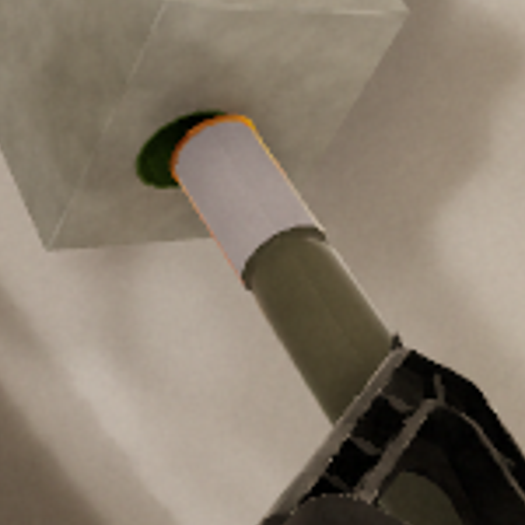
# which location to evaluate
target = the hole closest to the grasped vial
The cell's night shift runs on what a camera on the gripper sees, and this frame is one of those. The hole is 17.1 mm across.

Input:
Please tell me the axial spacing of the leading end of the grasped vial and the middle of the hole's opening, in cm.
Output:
0.2 cm

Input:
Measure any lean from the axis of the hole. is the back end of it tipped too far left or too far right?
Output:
right

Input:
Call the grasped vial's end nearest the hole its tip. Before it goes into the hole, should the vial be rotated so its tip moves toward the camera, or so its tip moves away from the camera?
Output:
It should be rotated so its tip moves toward the camera.

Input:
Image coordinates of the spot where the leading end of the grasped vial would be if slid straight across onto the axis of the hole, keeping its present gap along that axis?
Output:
(192, 157)

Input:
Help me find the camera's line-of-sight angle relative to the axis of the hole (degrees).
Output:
54.8°

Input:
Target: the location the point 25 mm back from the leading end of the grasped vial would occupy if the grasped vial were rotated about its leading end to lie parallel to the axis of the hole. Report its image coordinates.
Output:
(278, 266)

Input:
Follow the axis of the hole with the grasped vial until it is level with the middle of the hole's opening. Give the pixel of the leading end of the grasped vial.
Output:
(209, 143)

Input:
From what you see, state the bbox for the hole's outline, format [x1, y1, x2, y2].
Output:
[139, 113, 235, 186]

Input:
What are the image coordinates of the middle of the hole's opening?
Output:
(188, 150)

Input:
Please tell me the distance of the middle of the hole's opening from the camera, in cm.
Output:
23.2 cm

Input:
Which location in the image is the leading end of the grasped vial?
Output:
(213, 151)

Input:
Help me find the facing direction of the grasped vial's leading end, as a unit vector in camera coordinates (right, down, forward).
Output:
[-0.48, -0.65, 0.59]

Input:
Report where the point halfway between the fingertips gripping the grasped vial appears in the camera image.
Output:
(396, 423)

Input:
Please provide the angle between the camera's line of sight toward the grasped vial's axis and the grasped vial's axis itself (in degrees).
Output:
51.4°

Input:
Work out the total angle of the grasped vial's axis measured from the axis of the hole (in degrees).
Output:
5.0°
